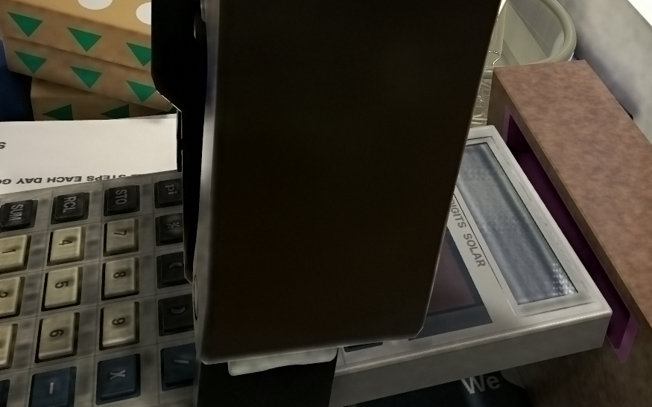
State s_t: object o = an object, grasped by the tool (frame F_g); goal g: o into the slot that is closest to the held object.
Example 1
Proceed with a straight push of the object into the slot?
No. Turn the object 3° clockwise, as seen from its back end. Then guide it straight in.
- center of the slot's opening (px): (557, 219)
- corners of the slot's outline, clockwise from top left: (510, 113), (630, 313), (618, 355), (504, 151)
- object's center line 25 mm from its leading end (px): (439, 241)
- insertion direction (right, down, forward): [0.95, -0.09, 0.30]
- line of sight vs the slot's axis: 68°
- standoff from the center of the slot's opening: 3.7 mm
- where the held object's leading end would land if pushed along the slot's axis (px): (558, 221)
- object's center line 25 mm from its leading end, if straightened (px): (439, 238)
